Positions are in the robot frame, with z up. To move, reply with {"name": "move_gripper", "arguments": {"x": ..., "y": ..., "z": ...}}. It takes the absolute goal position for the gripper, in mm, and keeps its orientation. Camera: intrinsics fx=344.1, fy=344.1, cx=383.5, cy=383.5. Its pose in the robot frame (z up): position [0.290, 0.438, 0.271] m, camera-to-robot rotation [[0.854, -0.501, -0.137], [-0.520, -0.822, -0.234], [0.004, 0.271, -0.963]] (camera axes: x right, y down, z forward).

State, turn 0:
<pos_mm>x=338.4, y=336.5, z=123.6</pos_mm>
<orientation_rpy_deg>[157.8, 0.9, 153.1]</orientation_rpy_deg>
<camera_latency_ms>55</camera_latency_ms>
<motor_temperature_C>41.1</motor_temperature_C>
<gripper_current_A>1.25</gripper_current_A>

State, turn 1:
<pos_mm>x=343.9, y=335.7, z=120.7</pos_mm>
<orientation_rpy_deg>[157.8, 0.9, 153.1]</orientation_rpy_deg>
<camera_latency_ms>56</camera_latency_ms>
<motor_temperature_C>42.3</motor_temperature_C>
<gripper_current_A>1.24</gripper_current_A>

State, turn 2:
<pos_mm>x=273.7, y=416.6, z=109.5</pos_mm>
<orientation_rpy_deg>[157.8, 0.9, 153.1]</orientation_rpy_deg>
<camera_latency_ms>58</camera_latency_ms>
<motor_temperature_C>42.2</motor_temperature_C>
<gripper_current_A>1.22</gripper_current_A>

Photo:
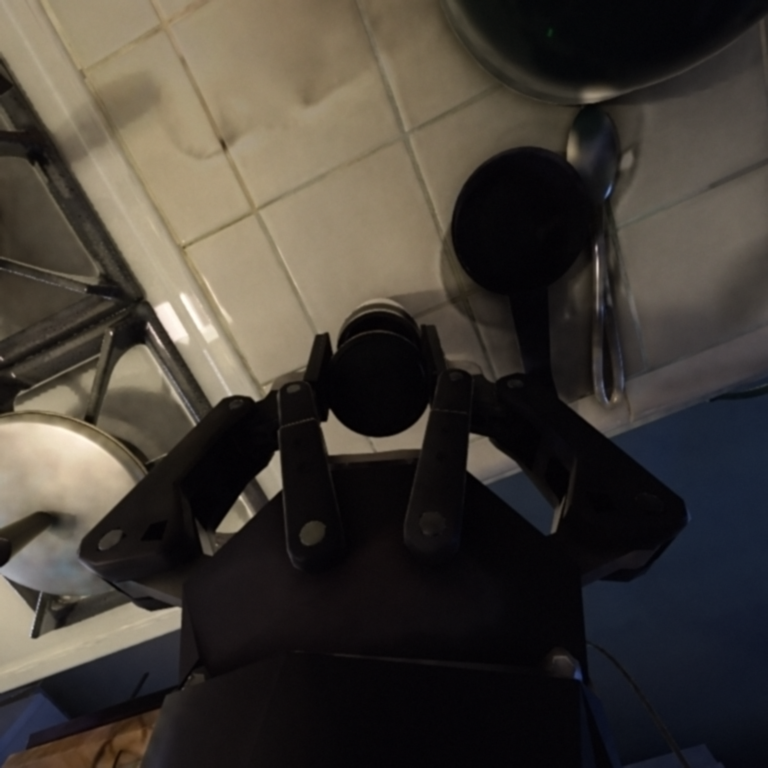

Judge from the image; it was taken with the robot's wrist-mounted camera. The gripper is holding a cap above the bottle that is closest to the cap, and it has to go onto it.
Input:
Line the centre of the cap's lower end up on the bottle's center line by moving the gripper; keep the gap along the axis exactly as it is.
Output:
{"name": "move_gripper", "arguments": {"x": 279.4, "y": 425.3, "z": 109.5}}
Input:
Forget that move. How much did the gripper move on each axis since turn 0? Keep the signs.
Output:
x=-64.7, y=80.1, z=-14.1
